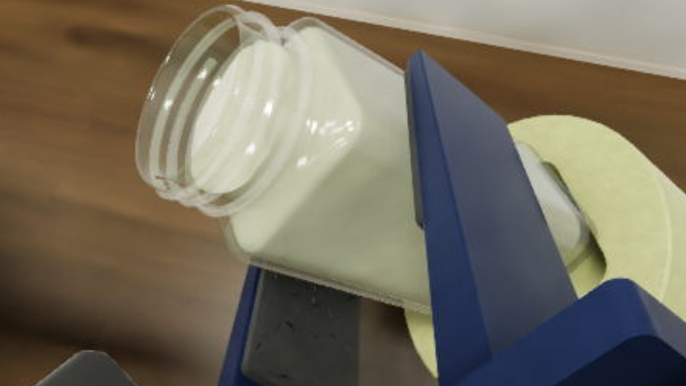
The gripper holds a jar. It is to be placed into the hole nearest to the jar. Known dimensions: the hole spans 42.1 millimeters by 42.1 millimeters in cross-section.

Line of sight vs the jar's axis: 38.1°
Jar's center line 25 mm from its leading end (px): x=449, y=209
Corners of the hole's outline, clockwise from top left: x=439, y=231, x=548, y=153, x=615, y=275, x=482, y=356
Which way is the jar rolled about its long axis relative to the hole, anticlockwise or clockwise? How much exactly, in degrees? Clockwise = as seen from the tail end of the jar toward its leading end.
8.3° anticlockwise
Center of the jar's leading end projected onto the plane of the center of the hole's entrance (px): x=521, y=243
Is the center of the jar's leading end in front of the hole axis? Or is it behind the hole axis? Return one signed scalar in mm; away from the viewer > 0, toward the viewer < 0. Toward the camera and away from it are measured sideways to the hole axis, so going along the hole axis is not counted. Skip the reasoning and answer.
0
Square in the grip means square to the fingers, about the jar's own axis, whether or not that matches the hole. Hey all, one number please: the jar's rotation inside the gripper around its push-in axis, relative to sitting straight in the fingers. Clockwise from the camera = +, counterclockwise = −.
-7.0°
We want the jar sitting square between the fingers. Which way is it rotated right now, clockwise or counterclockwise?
Right now it's rotated counterclockwise, by 7.0°.
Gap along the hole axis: 7 mm
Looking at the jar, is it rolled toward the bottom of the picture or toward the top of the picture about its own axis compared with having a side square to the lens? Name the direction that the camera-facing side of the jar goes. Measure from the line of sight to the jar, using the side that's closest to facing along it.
Down
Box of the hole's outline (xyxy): [439, 153, 615, 356]
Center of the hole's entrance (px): x=517, y=250
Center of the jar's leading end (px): x=508, y=235
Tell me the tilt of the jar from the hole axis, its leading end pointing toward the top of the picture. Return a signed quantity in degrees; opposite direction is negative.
4.3
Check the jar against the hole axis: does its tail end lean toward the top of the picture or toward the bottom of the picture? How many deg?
4.3° down
